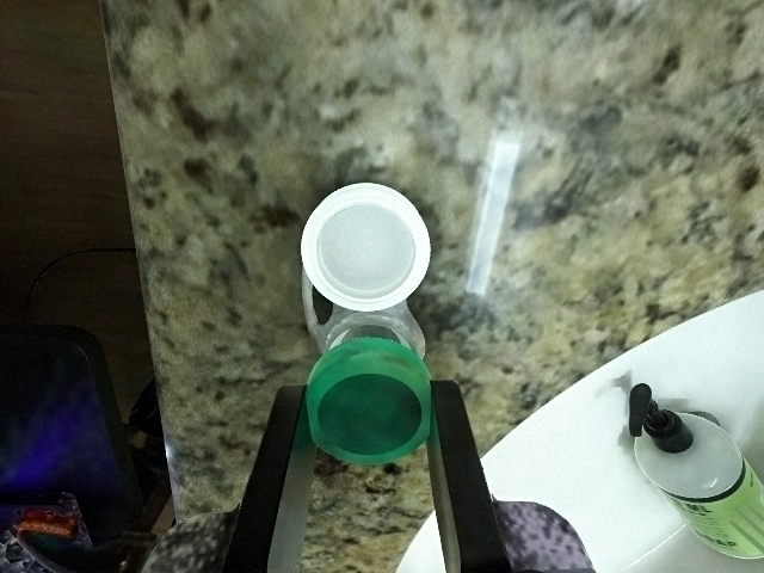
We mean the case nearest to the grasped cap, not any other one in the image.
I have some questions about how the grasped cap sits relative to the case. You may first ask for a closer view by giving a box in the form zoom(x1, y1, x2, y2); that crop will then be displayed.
zoom(290, 270, 490, 470)
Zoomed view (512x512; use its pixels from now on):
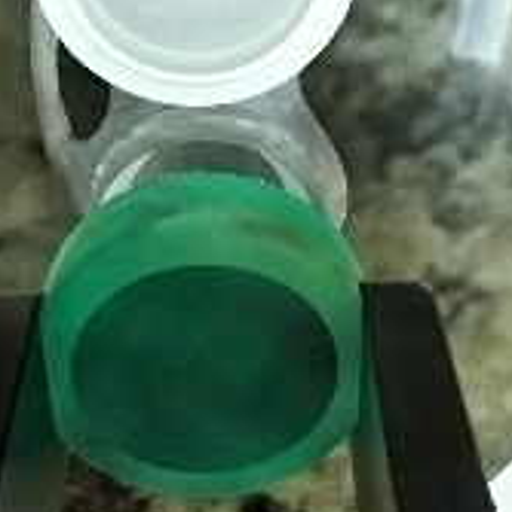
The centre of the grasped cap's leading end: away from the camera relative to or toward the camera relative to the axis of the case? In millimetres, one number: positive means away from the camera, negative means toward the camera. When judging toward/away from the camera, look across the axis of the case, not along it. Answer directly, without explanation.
0
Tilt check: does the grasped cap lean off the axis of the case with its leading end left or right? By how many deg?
left, 1°
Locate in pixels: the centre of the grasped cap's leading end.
(205, 307)
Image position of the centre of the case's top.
(206, 240)
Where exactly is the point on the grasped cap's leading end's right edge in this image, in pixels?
(363, 309)
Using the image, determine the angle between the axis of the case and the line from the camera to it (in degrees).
35°
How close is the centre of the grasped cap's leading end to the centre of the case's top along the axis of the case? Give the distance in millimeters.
12 mm
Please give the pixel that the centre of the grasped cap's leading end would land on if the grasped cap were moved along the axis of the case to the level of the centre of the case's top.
(207, 239)
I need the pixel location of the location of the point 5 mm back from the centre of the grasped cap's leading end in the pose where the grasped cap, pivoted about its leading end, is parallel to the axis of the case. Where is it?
(204, 343)
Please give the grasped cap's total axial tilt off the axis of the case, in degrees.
1°
